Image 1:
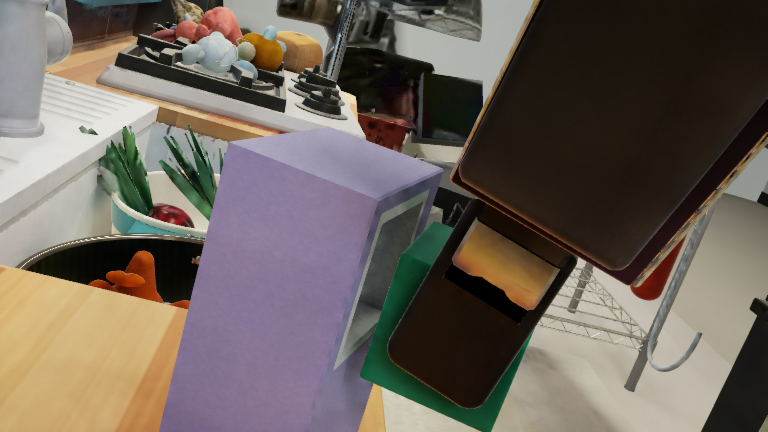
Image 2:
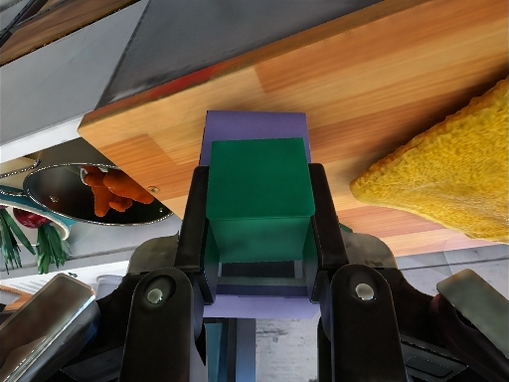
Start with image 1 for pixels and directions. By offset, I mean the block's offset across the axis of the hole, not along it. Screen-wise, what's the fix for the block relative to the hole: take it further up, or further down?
Take it further up on the screen.
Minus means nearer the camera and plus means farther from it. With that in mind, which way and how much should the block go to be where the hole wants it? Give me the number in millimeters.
-1.1 mm
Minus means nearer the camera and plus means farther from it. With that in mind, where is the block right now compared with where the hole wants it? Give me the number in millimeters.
+1.1 mm
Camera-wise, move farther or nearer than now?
Nearer
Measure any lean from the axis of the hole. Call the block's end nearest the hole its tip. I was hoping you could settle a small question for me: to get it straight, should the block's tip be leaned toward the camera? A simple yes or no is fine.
No
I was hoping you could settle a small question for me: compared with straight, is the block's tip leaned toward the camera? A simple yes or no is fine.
Yes
